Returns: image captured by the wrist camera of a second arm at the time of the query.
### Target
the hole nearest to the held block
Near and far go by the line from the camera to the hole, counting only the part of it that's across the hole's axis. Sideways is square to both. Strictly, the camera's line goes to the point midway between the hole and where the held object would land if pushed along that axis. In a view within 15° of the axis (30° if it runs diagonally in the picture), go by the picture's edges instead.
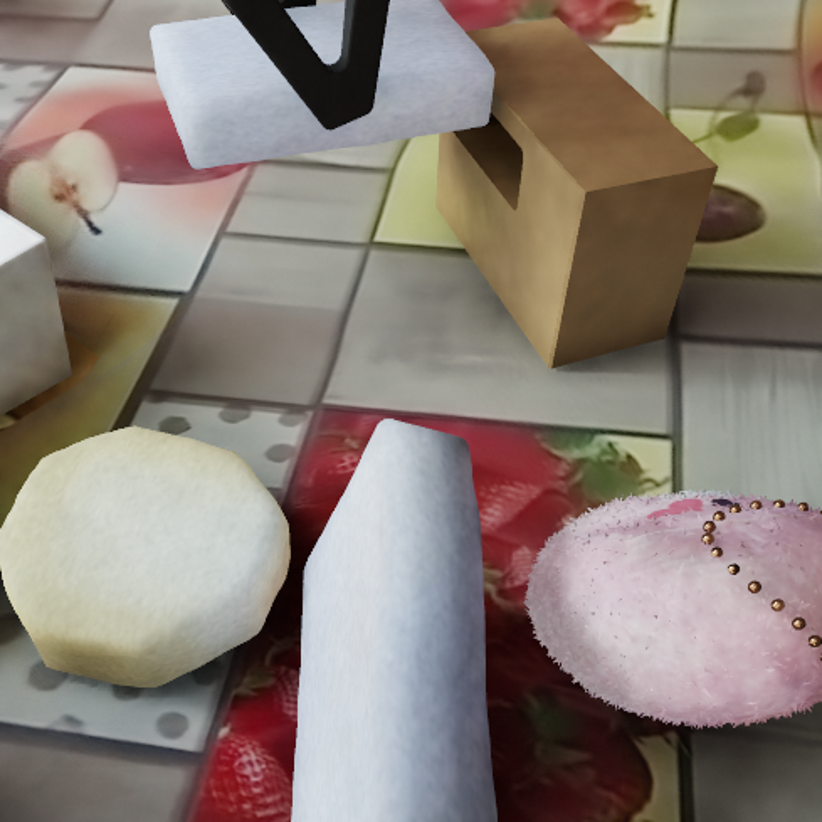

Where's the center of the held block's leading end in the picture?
(462, 56)
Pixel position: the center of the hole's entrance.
(484, 139)
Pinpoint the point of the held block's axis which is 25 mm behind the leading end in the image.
(384, 67)
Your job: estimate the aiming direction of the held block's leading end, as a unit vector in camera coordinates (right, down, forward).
[0.94, -0.26, 0.20]
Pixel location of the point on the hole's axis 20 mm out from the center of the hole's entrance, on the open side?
(423, 150)
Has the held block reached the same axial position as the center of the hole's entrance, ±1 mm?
yes
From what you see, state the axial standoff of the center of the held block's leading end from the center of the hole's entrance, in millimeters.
1
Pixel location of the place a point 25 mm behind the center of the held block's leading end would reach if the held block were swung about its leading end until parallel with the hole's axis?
(384, 69)
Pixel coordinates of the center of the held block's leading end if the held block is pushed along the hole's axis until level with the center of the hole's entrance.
(465, 56)
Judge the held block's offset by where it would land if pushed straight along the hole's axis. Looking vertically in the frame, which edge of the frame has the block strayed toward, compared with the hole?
The top edge
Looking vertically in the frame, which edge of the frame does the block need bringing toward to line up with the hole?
The bottom edge
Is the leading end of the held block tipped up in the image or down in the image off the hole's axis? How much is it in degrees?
1.2° down
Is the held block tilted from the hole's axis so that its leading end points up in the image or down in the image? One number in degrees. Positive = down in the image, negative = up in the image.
1.2
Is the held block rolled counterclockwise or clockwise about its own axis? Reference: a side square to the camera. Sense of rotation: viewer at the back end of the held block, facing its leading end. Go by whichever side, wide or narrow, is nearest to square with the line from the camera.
clockwise
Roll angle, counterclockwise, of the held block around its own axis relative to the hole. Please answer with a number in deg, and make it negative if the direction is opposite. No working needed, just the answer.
-2.1
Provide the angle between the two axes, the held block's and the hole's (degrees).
1.2
